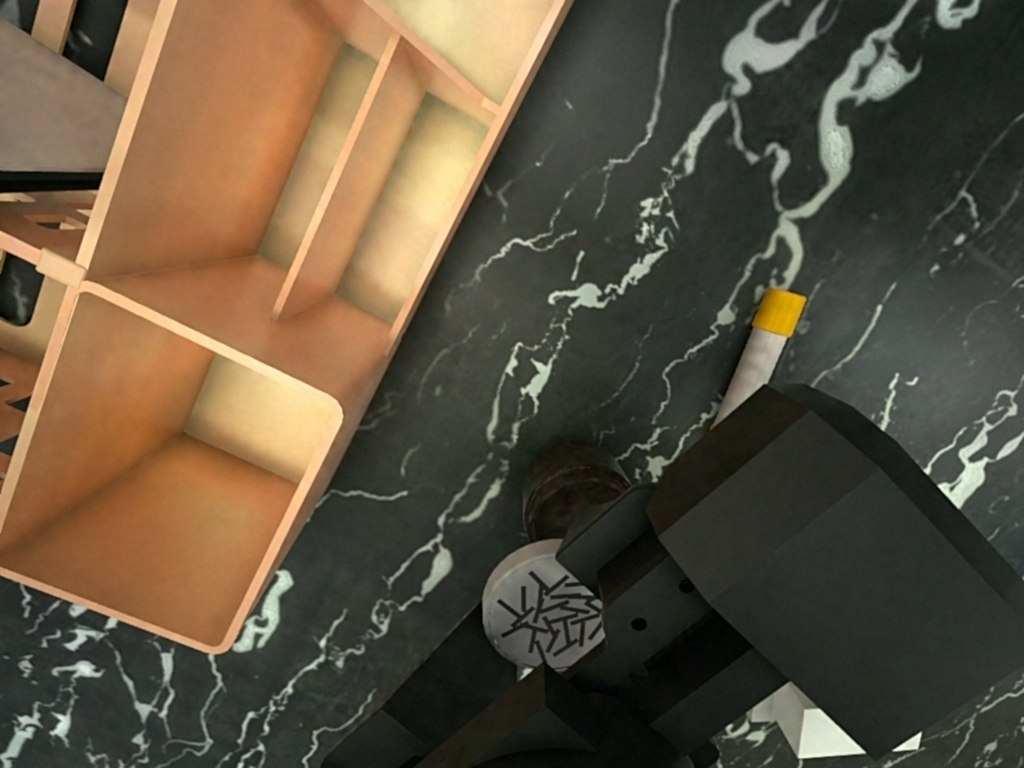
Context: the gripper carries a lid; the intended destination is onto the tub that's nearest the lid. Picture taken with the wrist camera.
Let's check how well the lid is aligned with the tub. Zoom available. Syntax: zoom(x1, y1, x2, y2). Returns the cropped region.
zoom(430, 430, 730, 730)
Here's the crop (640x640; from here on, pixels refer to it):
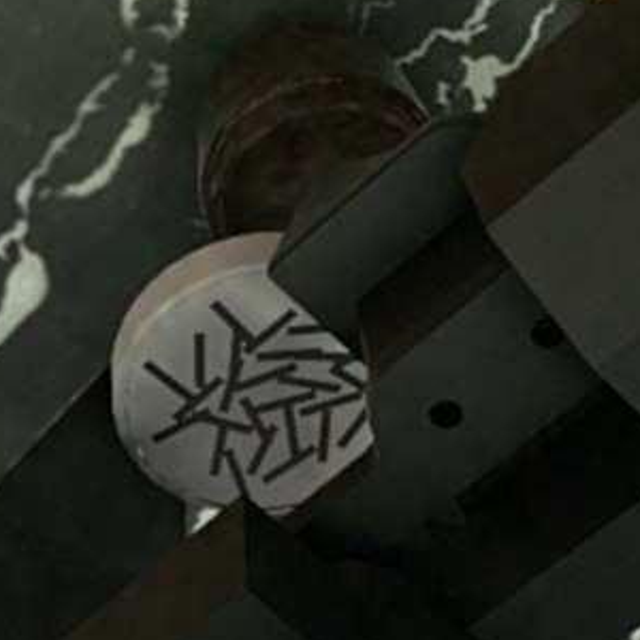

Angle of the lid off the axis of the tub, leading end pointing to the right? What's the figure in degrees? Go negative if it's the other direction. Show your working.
Leading end at [264, 358]
10 mm back along its center line: [273, 407]
If it were straight, that would be at [272, 404]
The difference has a component of 1.1 px to the right
At about 6.72 px/mm, that's 1.1 / 6.72 = 0.2 mm
Its rear end leans asin(0.2 / 10) = 1° that way, so its leading end points to the left
Final answer: -1

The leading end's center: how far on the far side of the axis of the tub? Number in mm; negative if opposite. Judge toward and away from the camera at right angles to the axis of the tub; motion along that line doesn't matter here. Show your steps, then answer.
Leading end at [264, 358], tub at [330, 208]
Gap along the axis ≈ 26.5 mm
Pushed straight on, it lands at [248, 258]
Its miss has a component of 30.8 px further from the camera
Scale that way ≈ 4.84 px/mm
Offset = 30.8 / 4.84 = 6.4 mm
Final answer: 6.4

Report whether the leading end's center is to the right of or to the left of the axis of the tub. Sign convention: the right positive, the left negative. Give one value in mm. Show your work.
Leading end at [264, 358], tub at [330, 208]
Gap along the axis ≈ 26.5 mm
Pushed straight on, it lands at [248, 258]
Its miss has a component of 90.9 px to the left
Scale that way ≈ 5.6 px/mm
Offset = 90.9 / 5.6 = 16.2 mm
Final answer: -16.2
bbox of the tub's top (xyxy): [214, 103, 446, 308]
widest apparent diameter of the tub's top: 235 px
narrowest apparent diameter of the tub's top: 201 px
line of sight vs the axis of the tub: 34°
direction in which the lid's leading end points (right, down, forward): [-0.06, -0.34, 0.94]
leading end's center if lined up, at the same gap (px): [359, 303]
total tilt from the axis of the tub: 3°
